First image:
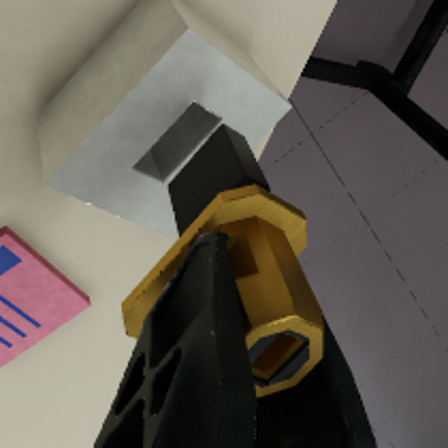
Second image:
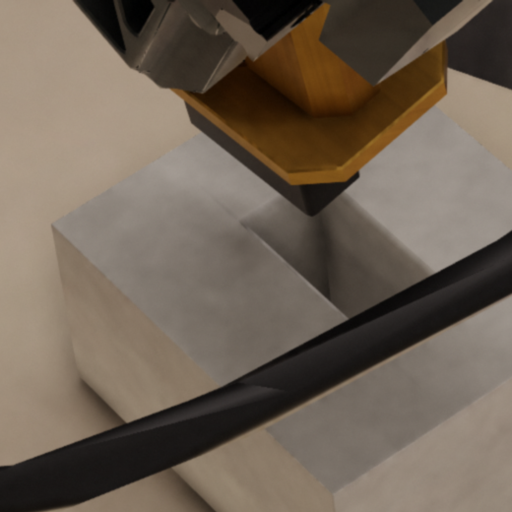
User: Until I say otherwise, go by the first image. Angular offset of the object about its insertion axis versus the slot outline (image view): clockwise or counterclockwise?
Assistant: counterclockwise
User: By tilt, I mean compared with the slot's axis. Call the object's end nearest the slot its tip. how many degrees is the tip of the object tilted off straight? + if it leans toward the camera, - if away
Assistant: -7°
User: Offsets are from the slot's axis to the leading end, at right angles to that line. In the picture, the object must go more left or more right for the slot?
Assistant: More left
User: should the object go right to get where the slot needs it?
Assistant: no
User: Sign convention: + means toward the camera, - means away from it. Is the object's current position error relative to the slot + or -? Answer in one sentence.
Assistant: The error is +.
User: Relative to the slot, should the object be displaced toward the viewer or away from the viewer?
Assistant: Away from the viewer
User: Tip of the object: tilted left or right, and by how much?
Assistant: Right by 6°
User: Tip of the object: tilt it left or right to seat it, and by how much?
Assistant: Left by 6°
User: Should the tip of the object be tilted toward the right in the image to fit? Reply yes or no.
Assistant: no
